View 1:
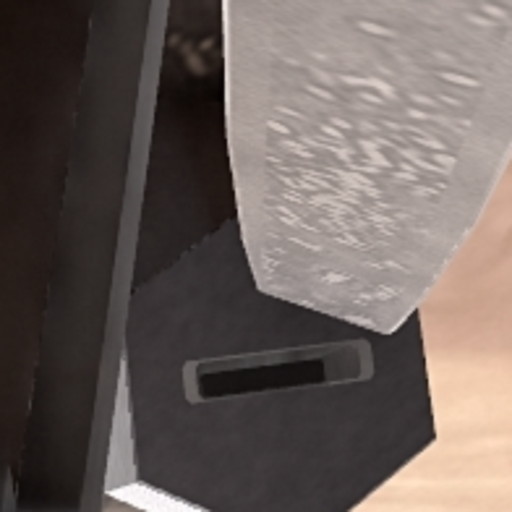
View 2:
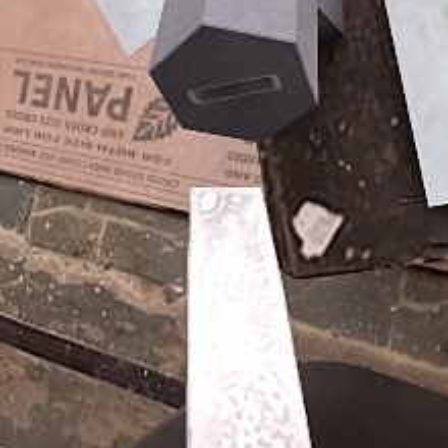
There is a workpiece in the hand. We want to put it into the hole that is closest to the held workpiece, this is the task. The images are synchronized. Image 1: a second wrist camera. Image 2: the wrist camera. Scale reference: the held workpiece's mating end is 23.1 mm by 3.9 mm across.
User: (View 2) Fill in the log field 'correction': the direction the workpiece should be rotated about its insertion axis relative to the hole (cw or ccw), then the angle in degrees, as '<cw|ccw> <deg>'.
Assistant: ccw 27
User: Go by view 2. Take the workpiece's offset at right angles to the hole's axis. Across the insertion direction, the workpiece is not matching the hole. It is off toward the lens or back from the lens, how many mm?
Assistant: Back from the lens, 6 mm.
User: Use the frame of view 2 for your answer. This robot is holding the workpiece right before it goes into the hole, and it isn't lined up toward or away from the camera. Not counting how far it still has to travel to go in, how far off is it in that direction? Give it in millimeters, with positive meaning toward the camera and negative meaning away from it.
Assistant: -6 mm
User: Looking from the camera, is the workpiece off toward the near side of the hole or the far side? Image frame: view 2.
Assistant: Far side
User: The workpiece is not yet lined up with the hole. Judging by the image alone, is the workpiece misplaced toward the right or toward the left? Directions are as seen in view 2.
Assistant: Toward the right
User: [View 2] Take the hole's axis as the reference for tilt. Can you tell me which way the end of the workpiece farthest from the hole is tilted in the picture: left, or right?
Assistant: Right
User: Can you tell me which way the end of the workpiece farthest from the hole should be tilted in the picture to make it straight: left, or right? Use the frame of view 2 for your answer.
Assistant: Left
